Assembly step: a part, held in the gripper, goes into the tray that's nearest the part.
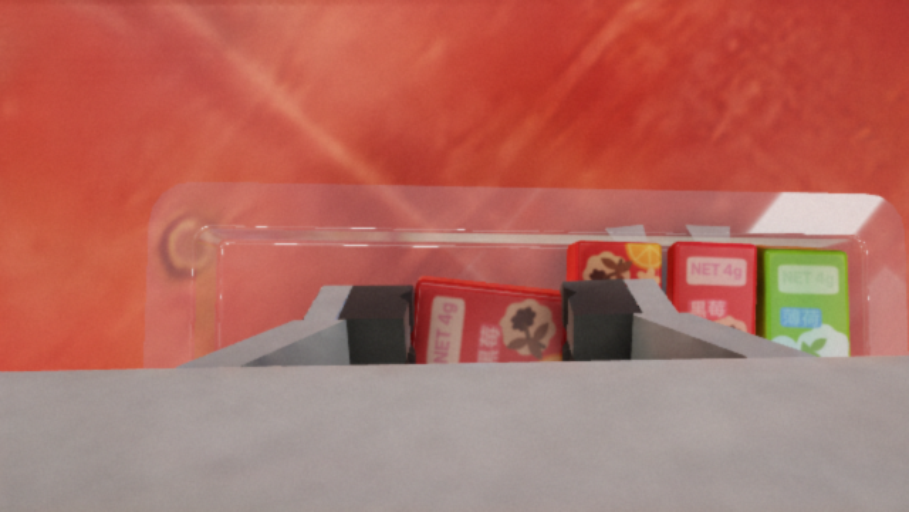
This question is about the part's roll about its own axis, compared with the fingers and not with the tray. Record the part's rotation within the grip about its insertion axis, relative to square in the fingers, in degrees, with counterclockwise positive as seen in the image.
-7°
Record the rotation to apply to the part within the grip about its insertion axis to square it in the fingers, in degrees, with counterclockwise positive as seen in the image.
+7°
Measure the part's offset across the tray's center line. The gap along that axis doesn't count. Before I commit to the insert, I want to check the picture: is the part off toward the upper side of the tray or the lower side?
It's off toward the lower side in the picture.
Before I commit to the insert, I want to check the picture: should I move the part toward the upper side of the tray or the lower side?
Move it toward the upper side in the picture.
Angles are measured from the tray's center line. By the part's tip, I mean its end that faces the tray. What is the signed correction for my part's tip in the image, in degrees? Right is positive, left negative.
-5°
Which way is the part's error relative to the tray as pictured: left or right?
Left
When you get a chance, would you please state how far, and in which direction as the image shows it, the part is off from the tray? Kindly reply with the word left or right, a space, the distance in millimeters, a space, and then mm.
left 9.8 mm
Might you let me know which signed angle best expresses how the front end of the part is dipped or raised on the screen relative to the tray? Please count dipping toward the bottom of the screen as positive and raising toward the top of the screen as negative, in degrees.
-11°
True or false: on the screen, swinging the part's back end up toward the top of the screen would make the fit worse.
False
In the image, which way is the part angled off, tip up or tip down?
Tip up
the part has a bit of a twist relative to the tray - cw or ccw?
cw
